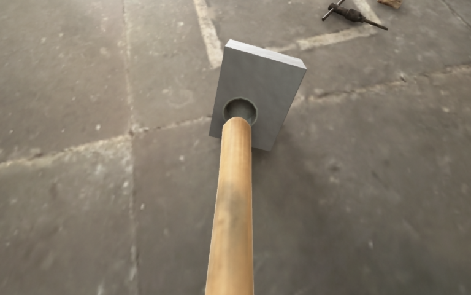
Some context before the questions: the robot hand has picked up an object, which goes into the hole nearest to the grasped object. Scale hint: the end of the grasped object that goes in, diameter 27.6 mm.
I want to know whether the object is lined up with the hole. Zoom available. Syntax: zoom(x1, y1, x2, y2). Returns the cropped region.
zoom(160, 70, 330, 240)
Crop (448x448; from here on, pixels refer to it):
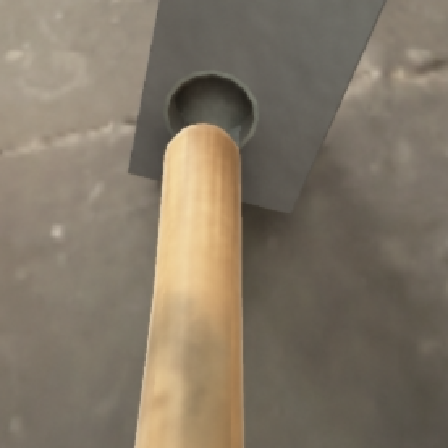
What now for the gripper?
Swing the object's back end 8° to the left and 10° toward the viewer, pivoting on its leading end. Move the object 11.2 mm toward the viewer. Then slide it straight in.
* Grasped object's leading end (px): (202, 145)
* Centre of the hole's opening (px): (210, 115)
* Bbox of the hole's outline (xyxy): [168, 74, 253, 152]
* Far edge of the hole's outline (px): (203, 151)
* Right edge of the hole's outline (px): (253, 123)
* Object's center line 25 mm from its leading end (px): (202, 193)
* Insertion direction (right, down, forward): [0.11, -0.60, 0.79]
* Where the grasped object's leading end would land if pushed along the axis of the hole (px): (203, 140)
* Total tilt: 12°
